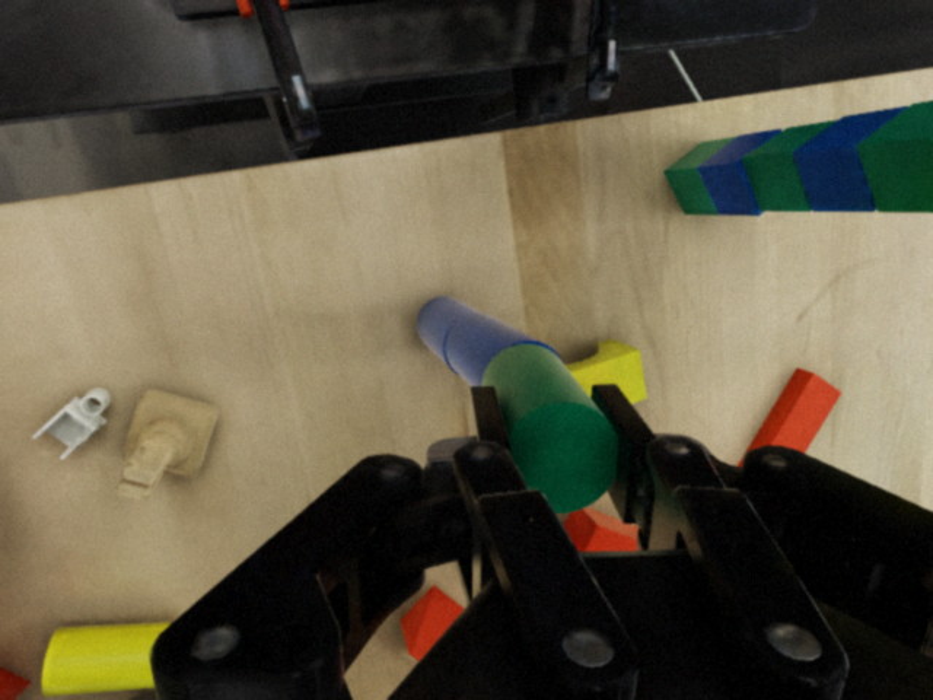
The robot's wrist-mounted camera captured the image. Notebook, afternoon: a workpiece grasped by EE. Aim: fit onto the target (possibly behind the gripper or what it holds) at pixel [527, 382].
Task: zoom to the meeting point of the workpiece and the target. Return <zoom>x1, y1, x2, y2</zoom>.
<zoom>350, 210, 680, 540</zoom>
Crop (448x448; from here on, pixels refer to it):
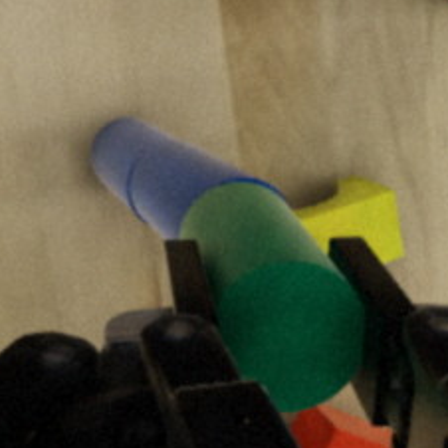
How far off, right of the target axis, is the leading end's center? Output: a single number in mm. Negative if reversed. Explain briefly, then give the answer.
Leading end at (237, 238), target at (241, 233)
Gap along the axis ≈ 6.5 mm
Pushed straight on, it lands at (228, 231)
Its miss has a component of 13.0 px left
Scale that way ≈ 3.65 px/mm
Offset = 13.0 / 3.65 = 3.6 mm
So: -3.6
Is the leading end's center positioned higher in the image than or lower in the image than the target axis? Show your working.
Leading end at (237, 238), target at (241, 233)
Gap along the axis ≈ 6.5 mm
Pushed straight on, it lands at (228, 231)
Its miss has a component of 3.4 px up in the image
Scale that way ≈ 3.75 px/mm
Offset = 3.4 / 3.75 = 0.9 mm
So: Higher
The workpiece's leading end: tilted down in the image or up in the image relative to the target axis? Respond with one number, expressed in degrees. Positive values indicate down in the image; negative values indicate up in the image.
-1
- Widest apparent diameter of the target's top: 114 px
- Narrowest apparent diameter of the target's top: 101 px
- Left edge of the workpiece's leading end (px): (179, 239)
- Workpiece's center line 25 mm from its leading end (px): (255, 273)
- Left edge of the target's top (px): (186, 238)
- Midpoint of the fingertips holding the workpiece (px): (260, 280)
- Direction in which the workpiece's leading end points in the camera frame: [-0.06, -0.25, 0.97]
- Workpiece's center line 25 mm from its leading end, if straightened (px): (280, 269)
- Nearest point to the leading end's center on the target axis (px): (251, 240)
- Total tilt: 13°
